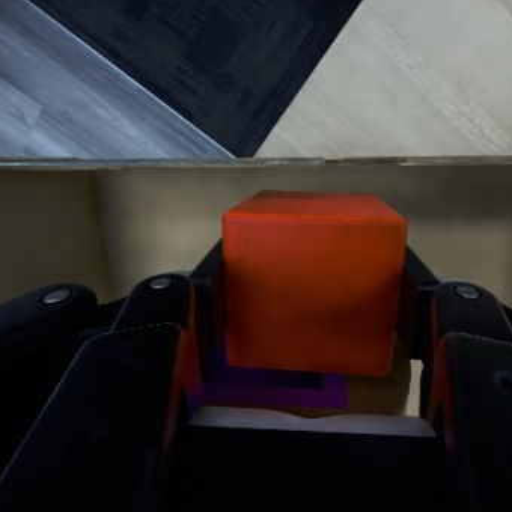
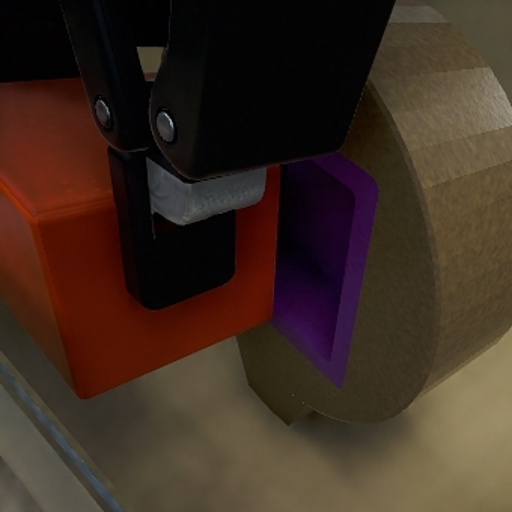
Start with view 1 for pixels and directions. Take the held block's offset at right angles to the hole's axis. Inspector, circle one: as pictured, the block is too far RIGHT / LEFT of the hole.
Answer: Right
